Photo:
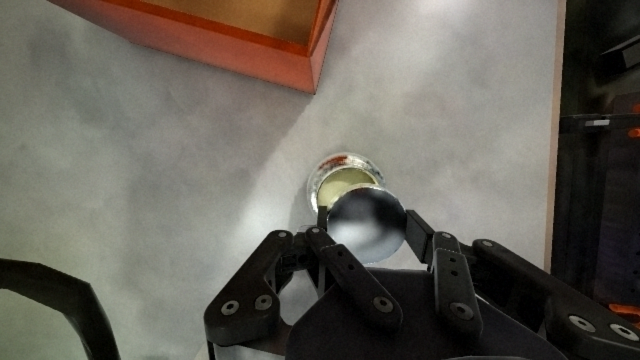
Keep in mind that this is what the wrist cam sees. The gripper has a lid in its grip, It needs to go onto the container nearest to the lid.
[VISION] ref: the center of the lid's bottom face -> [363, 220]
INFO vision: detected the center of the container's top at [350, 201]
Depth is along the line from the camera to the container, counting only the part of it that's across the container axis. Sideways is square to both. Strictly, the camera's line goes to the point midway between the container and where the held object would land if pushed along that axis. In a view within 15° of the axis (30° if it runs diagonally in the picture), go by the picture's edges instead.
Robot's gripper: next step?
Move the lid 2.5 mm left and 16.3 mm toward the camera. Then push it straight on.

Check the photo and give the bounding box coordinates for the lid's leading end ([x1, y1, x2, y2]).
[325, 182, 402, 255]

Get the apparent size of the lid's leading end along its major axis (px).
78 px

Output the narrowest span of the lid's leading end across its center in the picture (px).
72 px

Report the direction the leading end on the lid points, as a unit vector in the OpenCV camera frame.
[0.03, -0.18, 0.98]

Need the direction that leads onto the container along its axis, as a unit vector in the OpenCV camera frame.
[0.01, -0.17, 0.99]

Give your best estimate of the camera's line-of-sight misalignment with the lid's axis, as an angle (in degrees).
24°

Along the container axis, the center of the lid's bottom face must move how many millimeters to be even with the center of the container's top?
Hard to tell at this size: about 1 to 20 mm. A closer look would settle it.

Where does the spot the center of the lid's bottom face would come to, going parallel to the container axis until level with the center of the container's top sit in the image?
[360, 215]

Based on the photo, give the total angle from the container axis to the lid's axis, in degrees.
1°
